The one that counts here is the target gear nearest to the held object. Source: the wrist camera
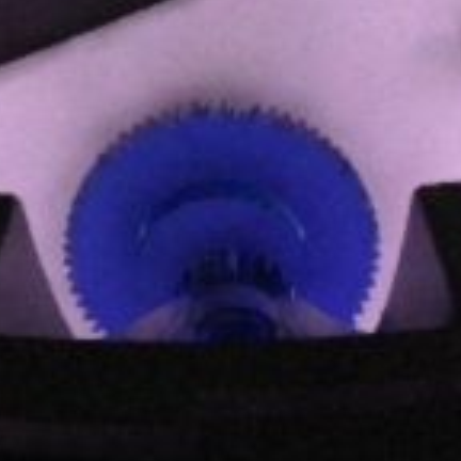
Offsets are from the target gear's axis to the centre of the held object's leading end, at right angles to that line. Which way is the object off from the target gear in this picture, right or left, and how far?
Right, 2 mm
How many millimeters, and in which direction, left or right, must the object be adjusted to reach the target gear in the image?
2 mm, left
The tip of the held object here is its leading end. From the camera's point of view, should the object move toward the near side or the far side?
Toward the near side.
